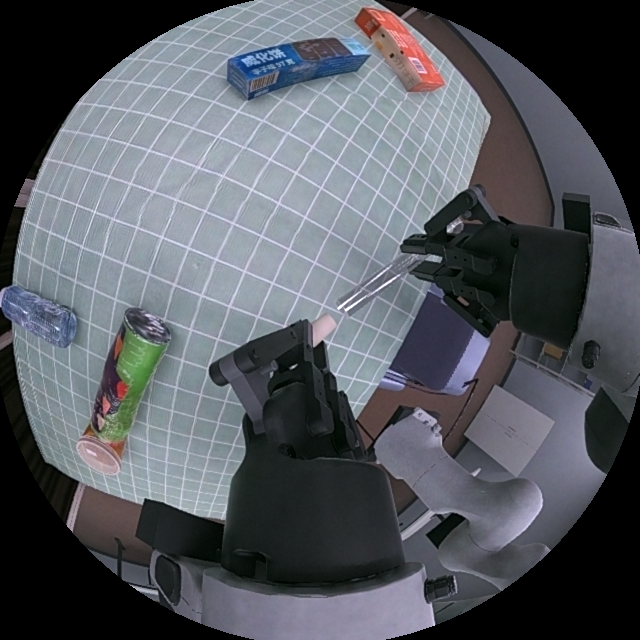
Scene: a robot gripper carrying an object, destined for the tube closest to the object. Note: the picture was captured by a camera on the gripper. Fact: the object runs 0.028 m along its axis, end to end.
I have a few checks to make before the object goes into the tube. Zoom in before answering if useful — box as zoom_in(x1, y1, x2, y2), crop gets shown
zoom_in(270, 260, 370, 360)
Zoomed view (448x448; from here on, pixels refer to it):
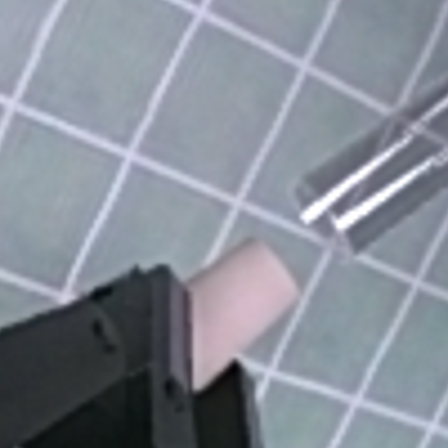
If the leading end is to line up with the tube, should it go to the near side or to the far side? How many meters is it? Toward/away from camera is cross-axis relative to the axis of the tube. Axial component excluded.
Unclear from this view: somewhere between 0.0110 m to the near side and 0.0040 m to the far side. I'd look again from closer, or from another side.
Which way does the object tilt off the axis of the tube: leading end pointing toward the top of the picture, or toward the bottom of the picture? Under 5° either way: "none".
none
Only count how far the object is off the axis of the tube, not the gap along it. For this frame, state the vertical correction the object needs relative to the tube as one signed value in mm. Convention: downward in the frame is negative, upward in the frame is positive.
+1.9 mm
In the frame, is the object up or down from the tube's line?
It's down from the line in the frame.
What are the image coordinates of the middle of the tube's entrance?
[318, 223]
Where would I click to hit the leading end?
[277, 265]
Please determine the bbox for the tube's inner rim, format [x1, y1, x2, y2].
[291, 187, 345, 258]
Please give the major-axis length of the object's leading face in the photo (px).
80
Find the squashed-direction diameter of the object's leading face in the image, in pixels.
11
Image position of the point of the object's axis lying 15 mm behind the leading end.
[217, 313]
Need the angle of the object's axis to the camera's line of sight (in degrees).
81.7
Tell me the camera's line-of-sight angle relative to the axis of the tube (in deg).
75.5
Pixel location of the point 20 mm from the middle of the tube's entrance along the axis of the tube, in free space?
[237, 282]
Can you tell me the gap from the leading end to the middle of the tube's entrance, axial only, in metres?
0.0117
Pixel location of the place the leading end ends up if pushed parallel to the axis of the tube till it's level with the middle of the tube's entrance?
[324, 231]
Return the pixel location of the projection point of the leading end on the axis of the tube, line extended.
[271, 257]
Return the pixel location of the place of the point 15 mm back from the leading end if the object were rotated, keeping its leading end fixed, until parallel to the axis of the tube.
[215, 310]
